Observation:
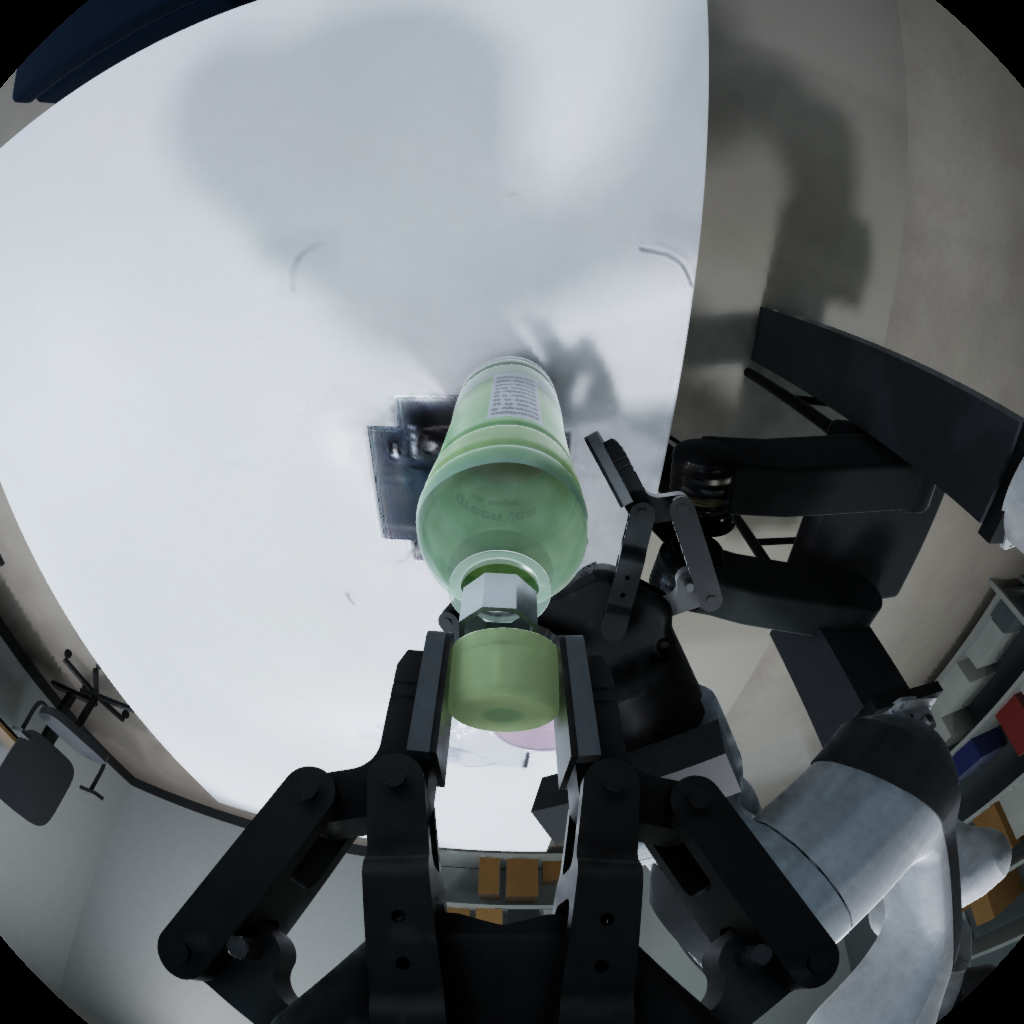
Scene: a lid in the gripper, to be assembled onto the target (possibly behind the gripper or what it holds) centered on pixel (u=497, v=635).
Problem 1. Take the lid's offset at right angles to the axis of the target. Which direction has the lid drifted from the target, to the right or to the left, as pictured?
It has drifted to the right.
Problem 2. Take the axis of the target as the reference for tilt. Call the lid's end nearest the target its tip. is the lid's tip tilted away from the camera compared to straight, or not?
no
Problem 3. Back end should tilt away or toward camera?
toward
